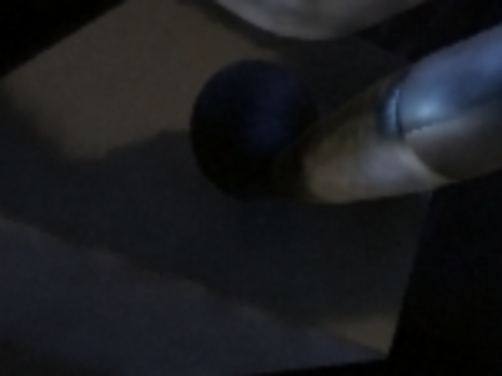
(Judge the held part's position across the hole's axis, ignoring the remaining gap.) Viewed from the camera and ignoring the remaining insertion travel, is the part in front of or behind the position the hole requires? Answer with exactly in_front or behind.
behind
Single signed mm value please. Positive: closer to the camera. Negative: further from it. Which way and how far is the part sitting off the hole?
-2
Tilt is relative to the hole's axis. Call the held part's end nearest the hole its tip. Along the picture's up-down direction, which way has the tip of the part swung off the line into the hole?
Downward
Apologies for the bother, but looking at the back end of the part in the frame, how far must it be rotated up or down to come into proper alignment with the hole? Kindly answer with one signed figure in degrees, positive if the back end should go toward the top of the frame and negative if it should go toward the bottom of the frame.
-3°
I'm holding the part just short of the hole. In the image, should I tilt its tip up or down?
Up
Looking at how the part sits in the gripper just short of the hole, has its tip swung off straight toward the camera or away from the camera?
Its tip has swung 3° toward the camera.
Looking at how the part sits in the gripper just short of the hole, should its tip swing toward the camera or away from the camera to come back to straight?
Its tip should swing 3° away from the camera.
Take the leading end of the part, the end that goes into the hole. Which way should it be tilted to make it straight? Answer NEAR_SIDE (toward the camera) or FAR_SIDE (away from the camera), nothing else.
FAR_SIDE
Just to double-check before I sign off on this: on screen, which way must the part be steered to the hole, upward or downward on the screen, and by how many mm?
Upward, 4 mm
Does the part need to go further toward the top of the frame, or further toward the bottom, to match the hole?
Further toward the top
